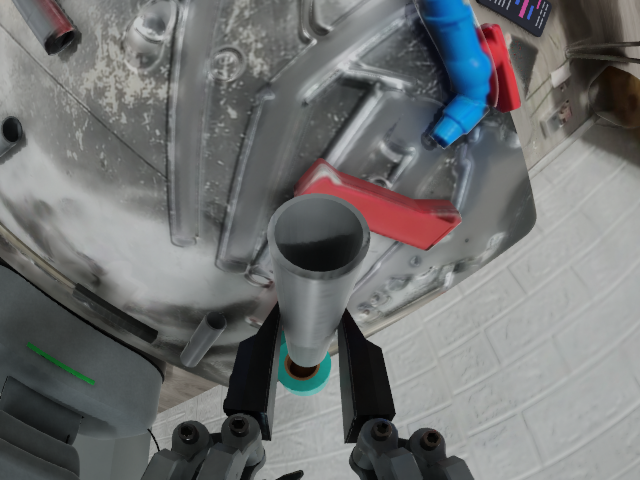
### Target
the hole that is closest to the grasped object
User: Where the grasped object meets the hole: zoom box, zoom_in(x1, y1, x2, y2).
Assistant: zoom_in(250, 250, 400, 400)
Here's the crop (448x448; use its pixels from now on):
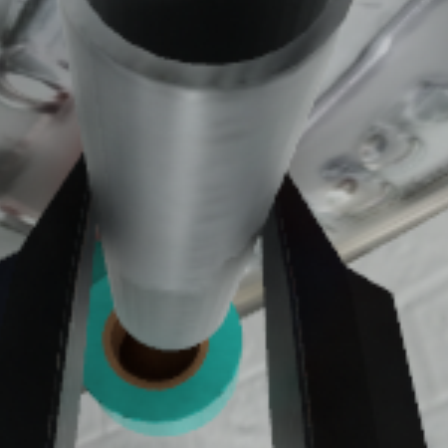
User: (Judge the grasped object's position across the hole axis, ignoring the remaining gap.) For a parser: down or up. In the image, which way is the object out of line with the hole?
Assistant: down
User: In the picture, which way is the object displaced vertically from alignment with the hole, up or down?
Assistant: Down
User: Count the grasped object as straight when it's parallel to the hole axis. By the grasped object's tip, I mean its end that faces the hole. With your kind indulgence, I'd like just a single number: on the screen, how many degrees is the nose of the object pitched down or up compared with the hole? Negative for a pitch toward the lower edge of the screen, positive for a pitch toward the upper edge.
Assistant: +4°
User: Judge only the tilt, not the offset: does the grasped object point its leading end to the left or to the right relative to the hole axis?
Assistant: Left
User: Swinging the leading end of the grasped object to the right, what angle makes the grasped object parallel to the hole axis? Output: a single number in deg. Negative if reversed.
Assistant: 4
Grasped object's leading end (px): (171, 293)
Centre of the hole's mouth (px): (155, 338)
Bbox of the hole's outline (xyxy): [110, 296, 200, 381]
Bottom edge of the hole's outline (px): (154, 382)
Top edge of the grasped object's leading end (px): (172, 237)
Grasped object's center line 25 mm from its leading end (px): (174, 264)
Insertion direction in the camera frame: [0.01, 0.61, 0.80]
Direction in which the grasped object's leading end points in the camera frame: [-0.06, 0.55, 0.83]
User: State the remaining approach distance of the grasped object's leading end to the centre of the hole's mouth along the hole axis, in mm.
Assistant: Unclear when looking along the axis: roughly 65 to 91 mm. A side view would settle it.
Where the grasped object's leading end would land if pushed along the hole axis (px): (182, 359)
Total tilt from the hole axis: 5°
